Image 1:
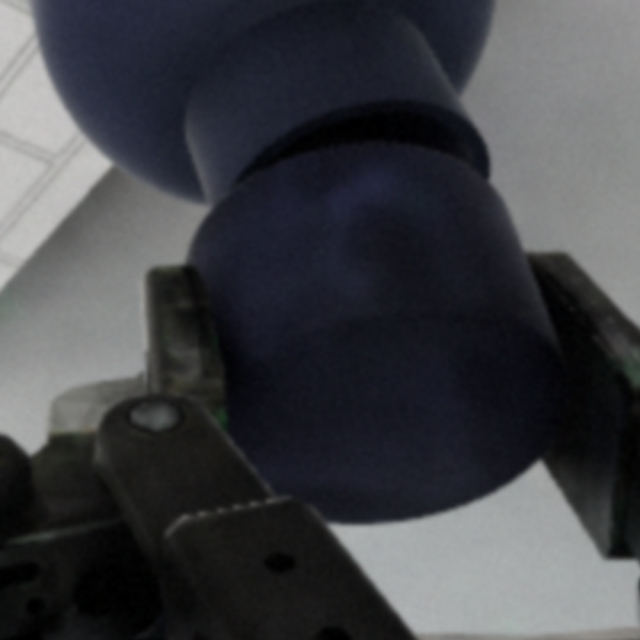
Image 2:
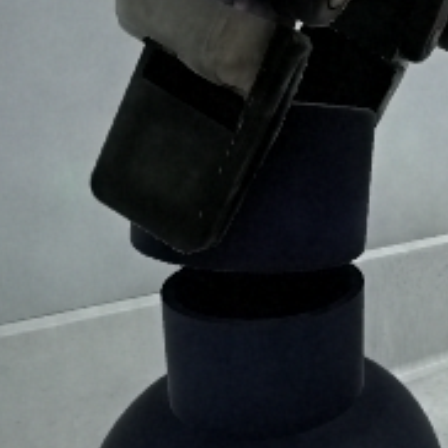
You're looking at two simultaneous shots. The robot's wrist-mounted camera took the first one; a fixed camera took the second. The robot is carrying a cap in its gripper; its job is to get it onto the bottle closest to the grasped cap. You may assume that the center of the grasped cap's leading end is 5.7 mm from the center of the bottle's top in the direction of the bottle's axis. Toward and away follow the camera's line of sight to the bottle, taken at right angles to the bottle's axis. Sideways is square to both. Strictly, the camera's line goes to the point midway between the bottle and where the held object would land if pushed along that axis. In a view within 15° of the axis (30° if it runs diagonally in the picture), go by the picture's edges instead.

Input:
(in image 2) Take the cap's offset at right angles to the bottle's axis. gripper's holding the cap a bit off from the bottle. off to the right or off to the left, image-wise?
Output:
to the left
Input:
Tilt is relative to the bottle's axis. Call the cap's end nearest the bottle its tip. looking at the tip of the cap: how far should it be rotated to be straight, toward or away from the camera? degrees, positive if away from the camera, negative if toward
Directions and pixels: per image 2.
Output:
+6°
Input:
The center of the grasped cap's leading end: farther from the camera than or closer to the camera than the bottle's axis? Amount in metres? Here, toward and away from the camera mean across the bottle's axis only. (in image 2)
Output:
0.0042 m farther
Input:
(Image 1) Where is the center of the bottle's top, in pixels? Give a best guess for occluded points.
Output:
[354, 206]
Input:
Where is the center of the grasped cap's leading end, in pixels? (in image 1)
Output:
[345, 259]
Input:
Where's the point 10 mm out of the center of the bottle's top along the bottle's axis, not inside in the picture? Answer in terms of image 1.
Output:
[379, 260]
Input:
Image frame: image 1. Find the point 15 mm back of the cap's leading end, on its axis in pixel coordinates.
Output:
[365, 347]
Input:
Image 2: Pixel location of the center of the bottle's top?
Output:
[265, 280]
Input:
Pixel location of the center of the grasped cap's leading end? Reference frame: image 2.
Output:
[252, 245]
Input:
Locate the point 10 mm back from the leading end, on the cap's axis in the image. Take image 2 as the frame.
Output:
[255, 193]
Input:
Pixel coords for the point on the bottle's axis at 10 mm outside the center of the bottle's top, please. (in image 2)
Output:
[263, 230]
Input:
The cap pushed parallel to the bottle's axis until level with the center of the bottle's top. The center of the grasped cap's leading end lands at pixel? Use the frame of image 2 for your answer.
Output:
[253, 273]
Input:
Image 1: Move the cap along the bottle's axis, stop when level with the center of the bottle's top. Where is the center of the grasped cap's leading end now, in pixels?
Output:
[332, 229]
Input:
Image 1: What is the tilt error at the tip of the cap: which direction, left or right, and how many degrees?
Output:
Right, 7°
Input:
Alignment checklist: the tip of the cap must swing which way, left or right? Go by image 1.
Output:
left
